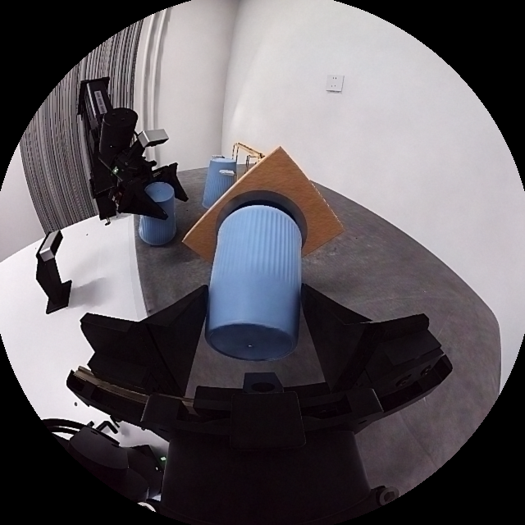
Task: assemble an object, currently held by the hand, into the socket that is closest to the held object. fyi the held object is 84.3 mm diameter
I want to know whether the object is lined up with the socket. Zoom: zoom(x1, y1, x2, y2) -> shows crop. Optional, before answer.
zoom(150, 120, 390, 360)
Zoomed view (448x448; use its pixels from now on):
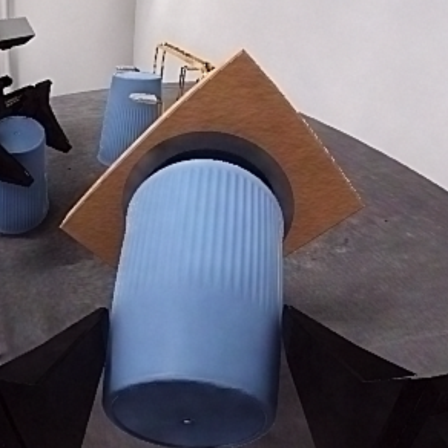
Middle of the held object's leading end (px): (204, 231)
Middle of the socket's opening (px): (207, 213)
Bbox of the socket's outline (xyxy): [138, 149, 276, 266]
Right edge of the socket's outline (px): (275, 219)
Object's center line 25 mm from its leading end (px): (201, 261)
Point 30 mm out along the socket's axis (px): (205, 242)
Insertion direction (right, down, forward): [0.04, -0.65, 0.76]
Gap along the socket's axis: 0.0327 m
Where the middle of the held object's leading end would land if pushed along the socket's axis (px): (207, 200)
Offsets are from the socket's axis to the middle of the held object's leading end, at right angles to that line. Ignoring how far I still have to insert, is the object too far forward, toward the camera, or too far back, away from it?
It's too far forward.
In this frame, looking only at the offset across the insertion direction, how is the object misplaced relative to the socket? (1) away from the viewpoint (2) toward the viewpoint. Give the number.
2
